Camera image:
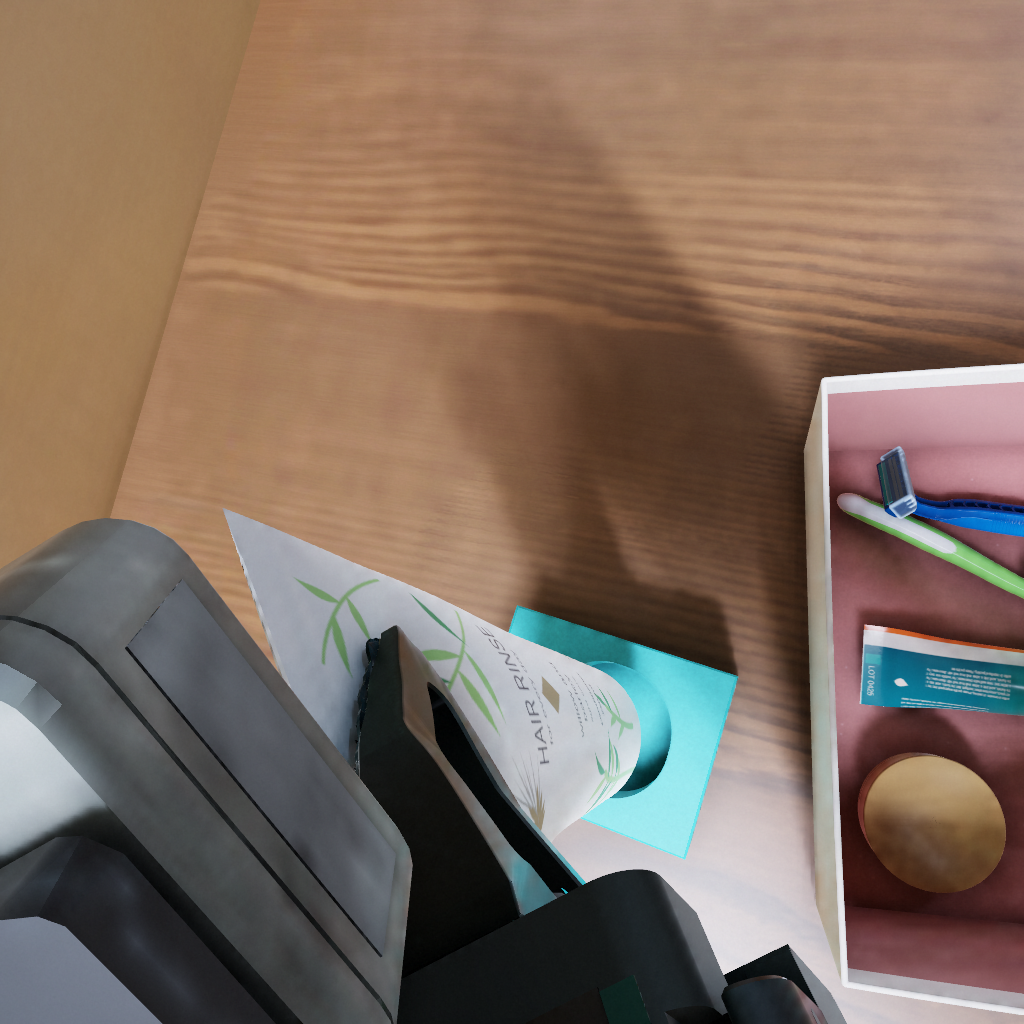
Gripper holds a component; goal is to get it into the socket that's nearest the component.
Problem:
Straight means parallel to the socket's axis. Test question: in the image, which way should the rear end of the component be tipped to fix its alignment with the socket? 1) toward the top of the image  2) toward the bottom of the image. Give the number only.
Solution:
2
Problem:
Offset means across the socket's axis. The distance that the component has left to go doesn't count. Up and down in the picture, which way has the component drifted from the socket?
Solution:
Down
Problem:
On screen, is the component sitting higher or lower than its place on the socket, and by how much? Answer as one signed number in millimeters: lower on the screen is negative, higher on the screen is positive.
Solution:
-0.7 mm
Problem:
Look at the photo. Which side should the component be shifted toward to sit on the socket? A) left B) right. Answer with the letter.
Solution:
B
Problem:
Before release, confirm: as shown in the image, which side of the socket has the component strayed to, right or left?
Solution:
Left
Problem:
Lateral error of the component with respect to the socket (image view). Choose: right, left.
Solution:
Left
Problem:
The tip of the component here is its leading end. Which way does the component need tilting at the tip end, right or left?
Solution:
Left
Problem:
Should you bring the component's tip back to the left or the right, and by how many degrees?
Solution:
The left, 2°
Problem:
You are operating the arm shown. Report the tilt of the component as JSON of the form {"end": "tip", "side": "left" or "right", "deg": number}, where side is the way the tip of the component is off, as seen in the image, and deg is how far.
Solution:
{"end": "tip", "side": "right", "deg": 2}
